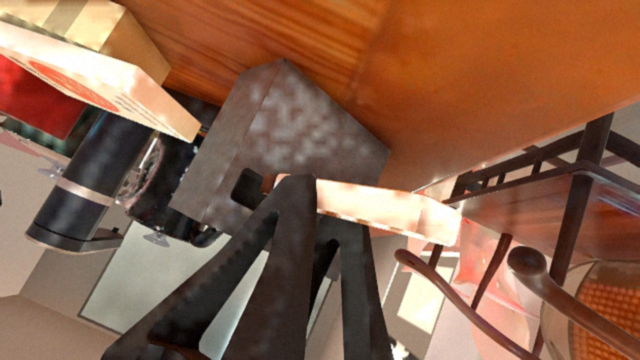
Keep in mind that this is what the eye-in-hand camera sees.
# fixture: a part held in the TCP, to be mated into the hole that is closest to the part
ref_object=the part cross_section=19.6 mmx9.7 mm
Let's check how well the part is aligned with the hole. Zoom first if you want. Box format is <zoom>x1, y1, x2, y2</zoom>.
<zoom>150, 10, 440, 300</zoom>
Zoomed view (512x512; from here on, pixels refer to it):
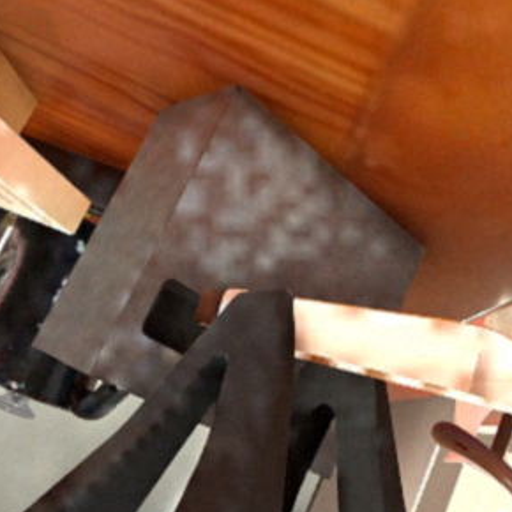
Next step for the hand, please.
Twist the part 10° clockwise, as seen from its tail end. Shift the part 4.2 mm down in the image and 5.4 mm towards the camera. Then push it straight in.
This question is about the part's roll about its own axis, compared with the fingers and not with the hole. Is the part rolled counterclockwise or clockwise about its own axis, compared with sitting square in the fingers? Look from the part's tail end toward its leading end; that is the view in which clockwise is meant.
counterclockwise
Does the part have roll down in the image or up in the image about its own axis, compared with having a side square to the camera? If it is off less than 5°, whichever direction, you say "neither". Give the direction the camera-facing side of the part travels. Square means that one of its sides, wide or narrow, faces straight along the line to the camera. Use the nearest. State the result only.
up
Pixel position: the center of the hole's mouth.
(195, 326)
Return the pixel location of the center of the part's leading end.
(229, 315)
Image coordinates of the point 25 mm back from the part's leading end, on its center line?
(298, 330)
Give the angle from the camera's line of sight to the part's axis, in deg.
34
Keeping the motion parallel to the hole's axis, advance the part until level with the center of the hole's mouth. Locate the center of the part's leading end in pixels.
(220, 313)
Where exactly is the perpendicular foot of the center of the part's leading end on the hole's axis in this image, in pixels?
(204, 329)
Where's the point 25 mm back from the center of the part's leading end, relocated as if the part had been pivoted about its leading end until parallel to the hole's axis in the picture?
(296, 329)
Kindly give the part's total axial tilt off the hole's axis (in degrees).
1
